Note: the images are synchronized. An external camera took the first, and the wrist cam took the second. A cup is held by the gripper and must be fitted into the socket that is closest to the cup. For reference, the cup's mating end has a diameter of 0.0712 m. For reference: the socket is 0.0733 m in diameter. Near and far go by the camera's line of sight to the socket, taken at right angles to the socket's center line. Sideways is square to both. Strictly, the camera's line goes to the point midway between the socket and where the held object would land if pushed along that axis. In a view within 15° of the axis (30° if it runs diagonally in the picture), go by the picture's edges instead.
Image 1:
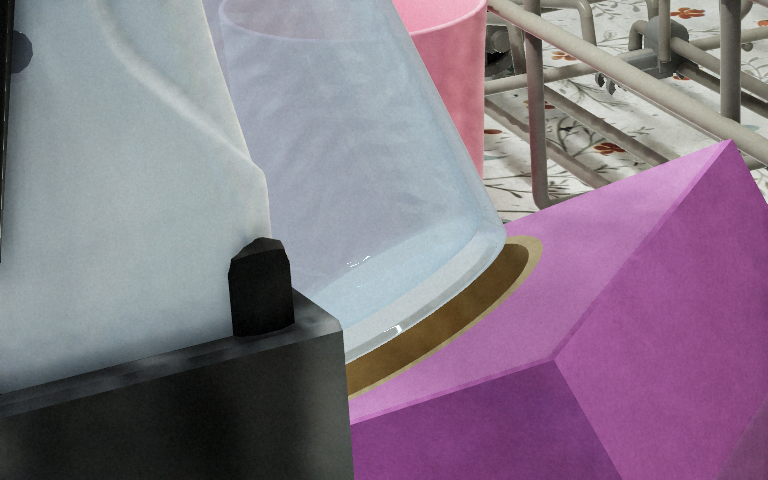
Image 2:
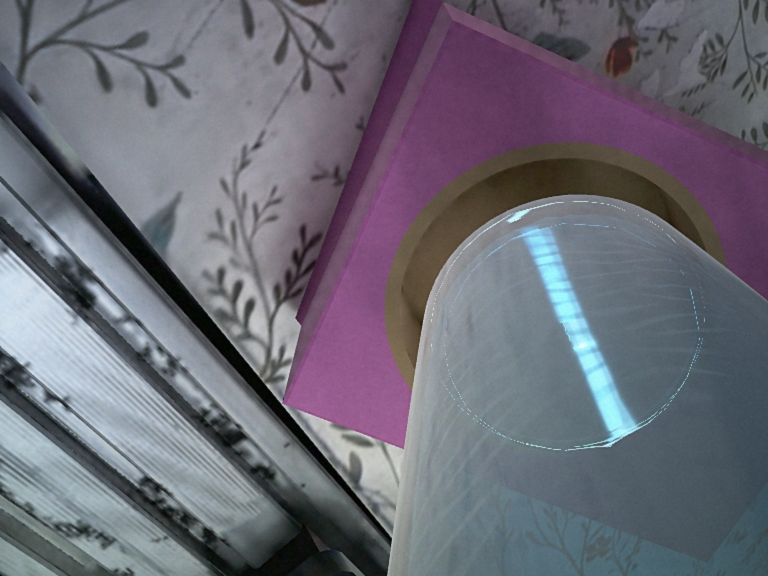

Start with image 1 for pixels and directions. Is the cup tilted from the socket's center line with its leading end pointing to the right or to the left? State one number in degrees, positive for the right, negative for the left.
+1
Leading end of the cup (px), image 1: (381,310)
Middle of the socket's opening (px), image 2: (554,310)
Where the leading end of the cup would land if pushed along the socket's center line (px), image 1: (393,330)

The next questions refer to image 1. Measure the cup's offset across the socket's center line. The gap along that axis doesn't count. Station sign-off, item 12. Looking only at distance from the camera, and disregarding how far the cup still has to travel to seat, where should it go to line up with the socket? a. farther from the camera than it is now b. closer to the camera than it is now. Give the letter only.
a

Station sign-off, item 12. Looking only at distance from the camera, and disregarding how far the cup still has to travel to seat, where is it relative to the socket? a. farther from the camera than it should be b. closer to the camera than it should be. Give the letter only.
b
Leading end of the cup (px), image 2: (566,331)
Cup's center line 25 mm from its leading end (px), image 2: (586,383)

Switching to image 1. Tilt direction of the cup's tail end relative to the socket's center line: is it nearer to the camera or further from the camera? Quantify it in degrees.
1 deg further
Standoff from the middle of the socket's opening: 5.4 mm
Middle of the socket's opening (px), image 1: (387,329)

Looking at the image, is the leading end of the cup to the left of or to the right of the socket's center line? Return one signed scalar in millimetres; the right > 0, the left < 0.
+1.1
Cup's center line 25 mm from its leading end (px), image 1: (324,216)
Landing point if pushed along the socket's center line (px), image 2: (562,321)
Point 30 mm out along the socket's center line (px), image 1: (321,217)

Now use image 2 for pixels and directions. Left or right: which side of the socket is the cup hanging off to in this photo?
right

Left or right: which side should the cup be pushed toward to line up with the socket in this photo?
left

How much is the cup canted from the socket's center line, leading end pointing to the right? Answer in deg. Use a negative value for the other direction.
0
